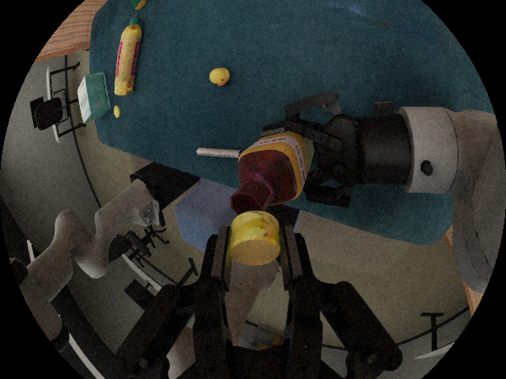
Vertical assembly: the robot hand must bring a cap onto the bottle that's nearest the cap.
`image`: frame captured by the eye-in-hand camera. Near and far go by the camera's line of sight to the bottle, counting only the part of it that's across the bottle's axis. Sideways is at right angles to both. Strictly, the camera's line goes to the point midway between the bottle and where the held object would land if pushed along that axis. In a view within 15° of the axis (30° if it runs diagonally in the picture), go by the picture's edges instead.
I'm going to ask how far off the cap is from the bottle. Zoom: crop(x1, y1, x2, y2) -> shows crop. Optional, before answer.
crop(210, 170, 320, 280)
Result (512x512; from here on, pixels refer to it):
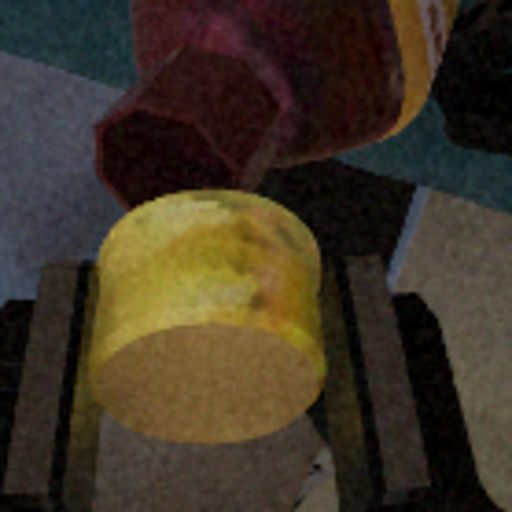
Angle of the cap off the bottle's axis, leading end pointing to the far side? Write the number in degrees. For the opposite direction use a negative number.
11
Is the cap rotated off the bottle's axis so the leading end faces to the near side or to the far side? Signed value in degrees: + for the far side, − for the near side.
11
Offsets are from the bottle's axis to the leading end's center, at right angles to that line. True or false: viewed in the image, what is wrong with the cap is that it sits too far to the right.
True
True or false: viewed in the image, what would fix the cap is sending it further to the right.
False
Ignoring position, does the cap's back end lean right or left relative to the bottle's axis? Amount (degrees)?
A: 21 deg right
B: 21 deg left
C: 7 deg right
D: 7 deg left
A
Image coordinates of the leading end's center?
(209,269)
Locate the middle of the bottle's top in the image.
(164,175)
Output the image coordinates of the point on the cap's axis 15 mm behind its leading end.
(210,346)
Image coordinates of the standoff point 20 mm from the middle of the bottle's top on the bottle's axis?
(105,252)
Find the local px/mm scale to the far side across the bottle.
4.3
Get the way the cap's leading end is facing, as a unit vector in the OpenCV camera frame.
[0.00, -0.54, 0.84]
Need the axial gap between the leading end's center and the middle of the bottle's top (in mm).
12.5 mm
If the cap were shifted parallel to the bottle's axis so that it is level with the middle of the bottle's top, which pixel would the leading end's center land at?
(239,219)
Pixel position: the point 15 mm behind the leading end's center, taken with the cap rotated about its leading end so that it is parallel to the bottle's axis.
(166,339)
